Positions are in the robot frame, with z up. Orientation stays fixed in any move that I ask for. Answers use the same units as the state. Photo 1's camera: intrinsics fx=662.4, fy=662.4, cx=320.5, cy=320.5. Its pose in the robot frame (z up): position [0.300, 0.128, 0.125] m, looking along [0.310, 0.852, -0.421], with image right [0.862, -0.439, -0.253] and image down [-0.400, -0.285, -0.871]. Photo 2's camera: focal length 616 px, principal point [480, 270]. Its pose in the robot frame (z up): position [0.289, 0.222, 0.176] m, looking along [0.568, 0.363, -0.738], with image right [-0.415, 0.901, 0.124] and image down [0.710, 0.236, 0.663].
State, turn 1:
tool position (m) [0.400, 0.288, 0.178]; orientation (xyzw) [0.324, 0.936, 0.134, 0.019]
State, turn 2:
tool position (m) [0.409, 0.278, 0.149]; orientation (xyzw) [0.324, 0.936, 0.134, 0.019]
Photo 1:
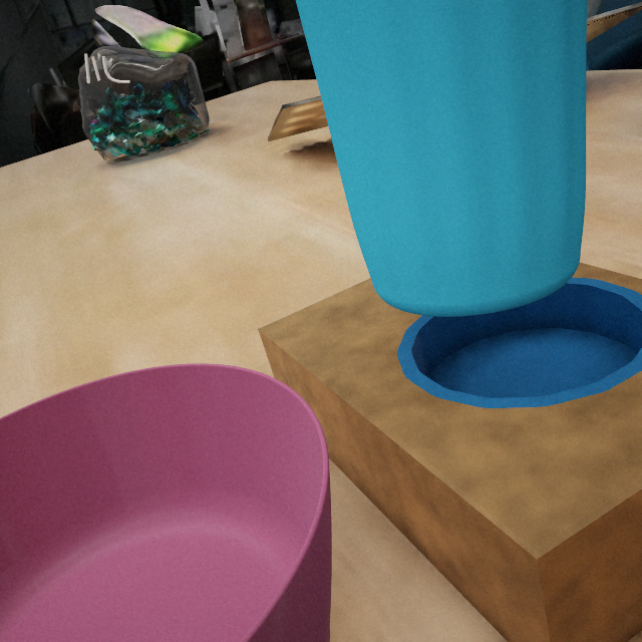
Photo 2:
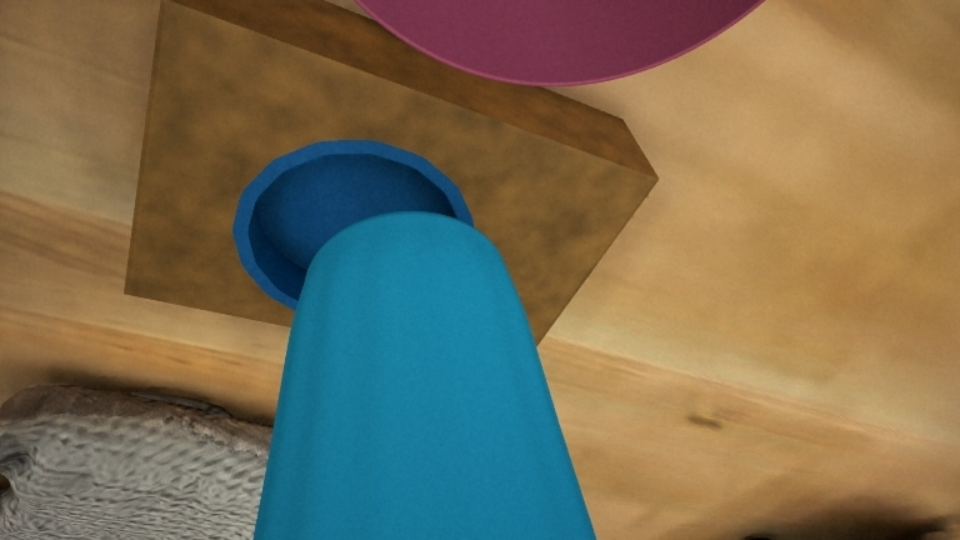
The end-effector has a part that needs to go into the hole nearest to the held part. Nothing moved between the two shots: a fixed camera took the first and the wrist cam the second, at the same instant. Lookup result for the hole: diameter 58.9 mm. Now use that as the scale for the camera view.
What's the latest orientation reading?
[0.324, 0.936, 0.134, 0.019]
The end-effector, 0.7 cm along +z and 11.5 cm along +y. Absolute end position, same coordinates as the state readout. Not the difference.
[0.409, 0.393, 0.156]
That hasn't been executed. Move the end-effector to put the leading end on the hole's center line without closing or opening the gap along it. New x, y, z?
[0.412, 0.265, 0.149]
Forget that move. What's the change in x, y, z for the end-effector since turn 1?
[0.009, -0.010, -0.029]
